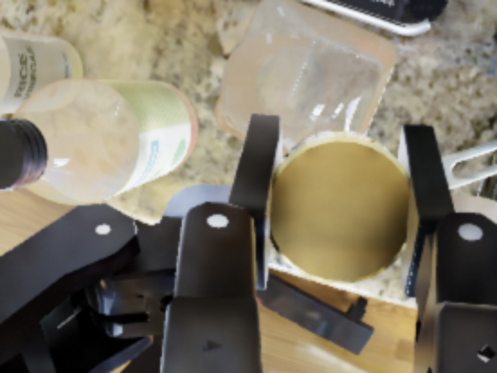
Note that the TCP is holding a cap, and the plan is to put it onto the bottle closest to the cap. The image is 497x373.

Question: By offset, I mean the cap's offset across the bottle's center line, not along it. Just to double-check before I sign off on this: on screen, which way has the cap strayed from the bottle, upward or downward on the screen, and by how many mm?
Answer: Downward, 25 mm
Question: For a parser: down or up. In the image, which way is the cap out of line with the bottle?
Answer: down
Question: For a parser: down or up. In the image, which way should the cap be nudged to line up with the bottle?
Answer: up
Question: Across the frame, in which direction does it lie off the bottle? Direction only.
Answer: right
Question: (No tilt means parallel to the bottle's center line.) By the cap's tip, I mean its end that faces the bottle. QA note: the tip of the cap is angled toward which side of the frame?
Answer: Left
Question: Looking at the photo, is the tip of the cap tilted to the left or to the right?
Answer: To the left.
